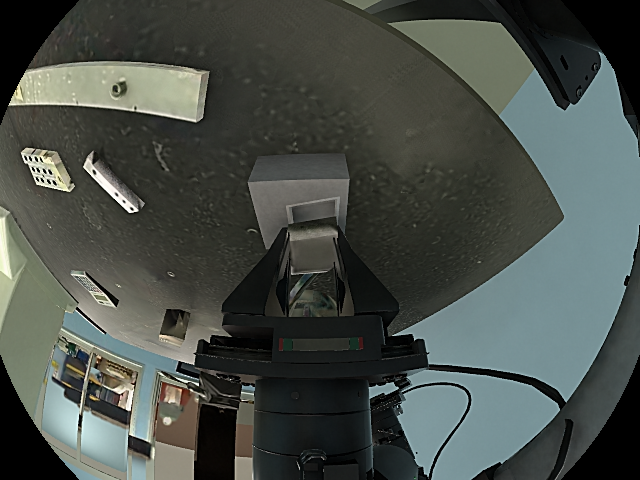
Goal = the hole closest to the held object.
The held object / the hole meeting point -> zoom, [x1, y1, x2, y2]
[250, 190, 360, 300]
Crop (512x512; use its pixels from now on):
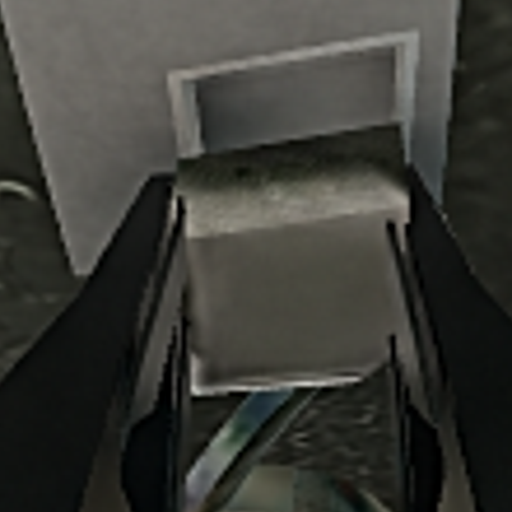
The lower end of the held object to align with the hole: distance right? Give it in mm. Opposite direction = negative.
0.3
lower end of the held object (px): (291, 215)
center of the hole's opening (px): (294, 140)
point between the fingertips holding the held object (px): (289, 209)
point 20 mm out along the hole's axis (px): (293, 230)
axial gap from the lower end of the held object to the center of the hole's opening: 18.8 mm
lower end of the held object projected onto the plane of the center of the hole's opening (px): (292, 131)
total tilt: 0°
